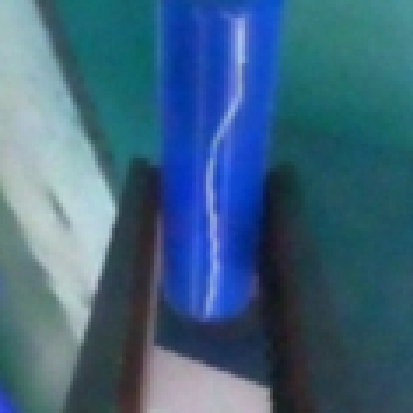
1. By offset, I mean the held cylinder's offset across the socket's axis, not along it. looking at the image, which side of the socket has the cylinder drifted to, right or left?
left
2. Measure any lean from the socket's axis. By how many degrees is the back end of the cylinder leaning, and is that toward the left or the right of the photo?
3°, toward the right.
